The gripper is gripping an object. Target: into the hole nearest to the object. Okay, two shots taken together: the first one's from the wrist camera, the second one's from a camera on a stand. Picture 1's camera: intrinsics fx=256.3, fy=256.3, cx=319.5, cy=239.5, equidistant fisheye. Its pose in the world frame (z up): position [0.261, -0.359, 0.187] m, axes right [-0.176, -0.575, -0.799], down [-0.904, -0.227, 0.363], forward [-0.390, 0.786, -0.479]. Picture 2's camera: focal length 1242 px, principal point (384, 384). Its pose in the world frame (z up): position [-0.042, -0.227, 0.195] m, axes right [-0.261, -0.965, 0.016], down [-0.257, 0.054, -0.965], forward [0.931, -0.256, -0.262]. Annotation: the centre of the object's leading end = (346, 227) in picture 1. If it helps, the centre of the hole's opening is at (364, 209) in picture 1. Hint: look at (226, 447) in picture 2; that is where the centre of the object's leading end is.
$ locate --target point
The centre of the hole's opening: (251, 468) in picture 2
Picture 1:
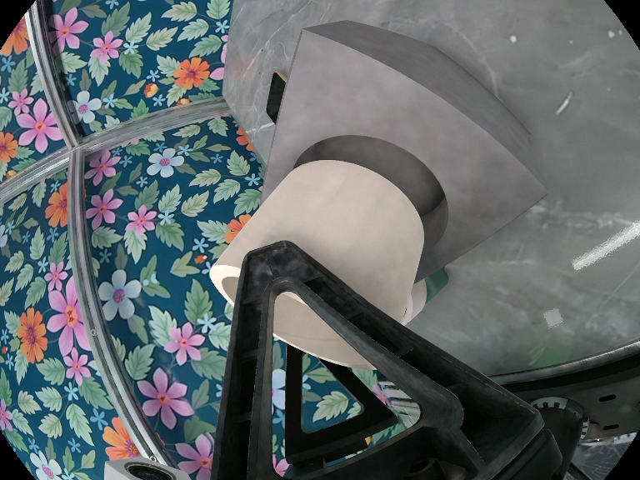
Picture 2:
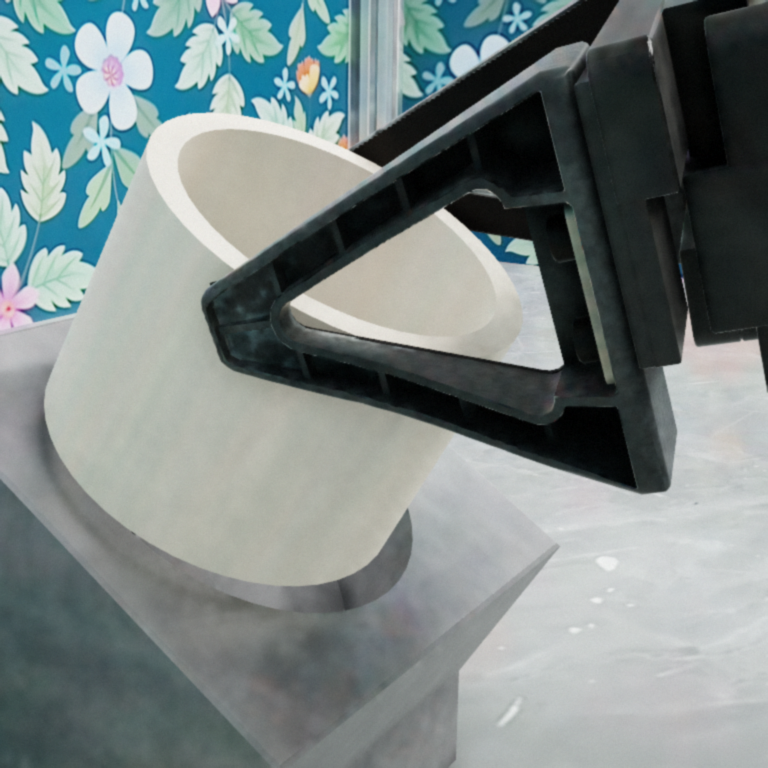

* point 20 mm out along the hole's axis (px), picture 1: (352, 239)
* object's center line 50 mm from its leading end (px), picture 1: (301, 310)
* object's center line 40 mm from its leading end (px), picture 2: (303, 301)
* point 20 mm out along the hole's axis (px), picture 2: (290, 403)
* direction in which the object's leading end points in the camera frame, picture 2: [-0.45, 0.76, 0.47]
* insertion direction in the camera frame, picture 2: [-0.48, 0.73, 0.49]
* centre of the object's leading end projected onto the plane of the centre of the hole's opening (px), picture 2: (212, 471)
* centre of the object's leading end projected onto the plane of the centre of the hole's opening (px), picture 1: (351, 217)
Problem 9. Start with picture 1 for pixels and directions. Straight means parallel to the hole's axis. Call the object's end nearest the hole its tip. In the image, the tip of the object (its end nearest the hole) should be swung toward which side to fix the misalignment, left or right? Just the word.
left
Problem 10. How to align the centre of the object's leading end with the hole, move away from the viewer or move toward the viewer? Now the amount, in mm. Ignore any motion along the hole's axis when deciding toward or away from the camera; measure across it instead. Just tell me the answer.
toward, 9.8 mm
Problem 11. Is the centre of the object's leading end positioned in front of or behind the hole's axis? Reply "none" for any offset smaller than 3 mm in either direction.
behind
